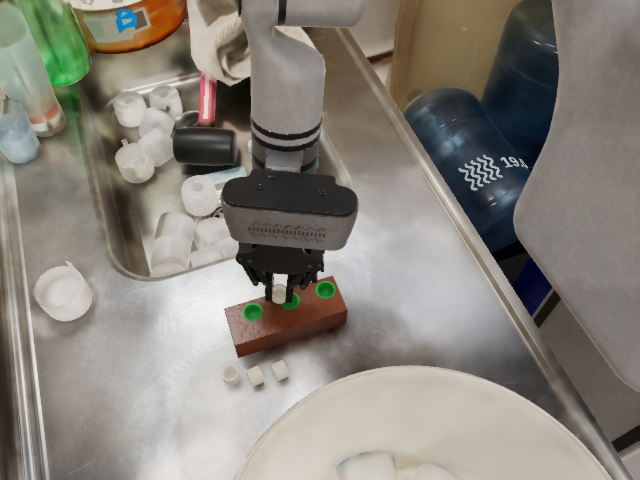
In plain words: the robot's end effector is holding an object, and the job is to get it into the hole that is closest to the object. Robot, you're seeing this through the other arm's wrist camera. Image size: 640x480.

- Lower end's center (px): (279, 296)
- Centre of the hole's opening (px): (289, 300)
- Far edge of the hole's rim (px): (288, 293)
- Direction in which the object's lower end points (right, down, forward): [-0.06, 0.42, 0.91]
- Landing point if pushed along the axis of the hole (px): (279, 300)
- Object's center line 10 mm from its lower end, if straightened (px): (278, 291)

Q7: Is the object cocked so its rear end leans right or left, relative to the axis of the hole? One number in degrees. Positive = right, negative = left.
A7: 2

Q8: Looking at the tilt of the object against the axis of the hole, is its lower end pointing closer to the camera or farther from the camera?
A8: Farther

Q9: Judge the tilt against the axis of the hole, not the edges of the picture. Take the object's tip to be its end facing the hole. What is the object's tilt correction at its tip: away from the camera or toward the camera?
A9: The tip needs 10° toward the camera.
